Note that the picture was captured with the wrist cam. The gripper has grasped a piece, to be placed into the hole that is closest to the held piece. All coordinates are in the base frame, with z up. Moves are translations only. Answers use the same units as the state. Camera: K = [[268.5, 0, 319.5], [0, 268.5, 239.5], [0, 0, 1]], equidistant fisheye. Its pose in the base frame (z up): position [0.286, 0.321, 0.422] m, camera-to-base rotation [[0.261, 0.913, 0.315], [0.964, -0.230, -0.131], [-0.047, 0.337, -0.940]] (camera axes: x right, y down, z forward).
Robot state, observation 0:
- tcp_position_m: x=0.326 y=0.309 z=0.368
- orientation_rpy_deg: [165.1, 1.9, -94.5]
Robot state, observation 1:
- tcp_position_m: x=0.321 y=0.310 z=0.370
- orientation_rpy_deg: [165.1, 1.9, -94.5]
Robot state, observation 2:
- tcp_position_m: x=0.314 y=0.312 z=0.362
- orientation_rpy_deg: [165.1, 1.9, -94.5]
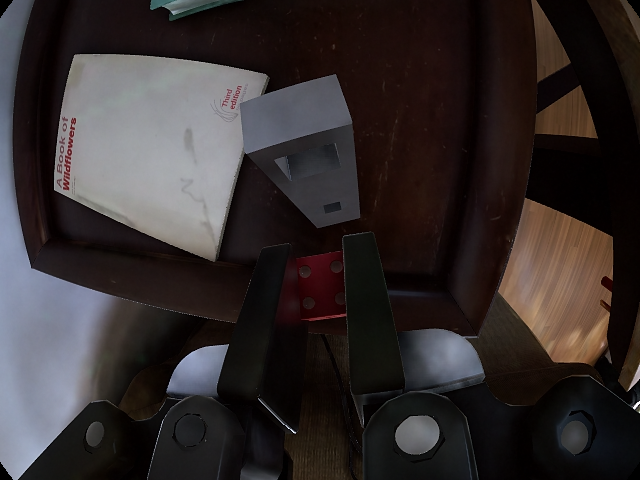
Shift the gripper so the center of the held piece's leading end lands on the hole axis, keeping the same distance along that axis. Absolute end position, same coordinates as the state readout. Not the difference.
x=0.312 y=0.315 z=0.365
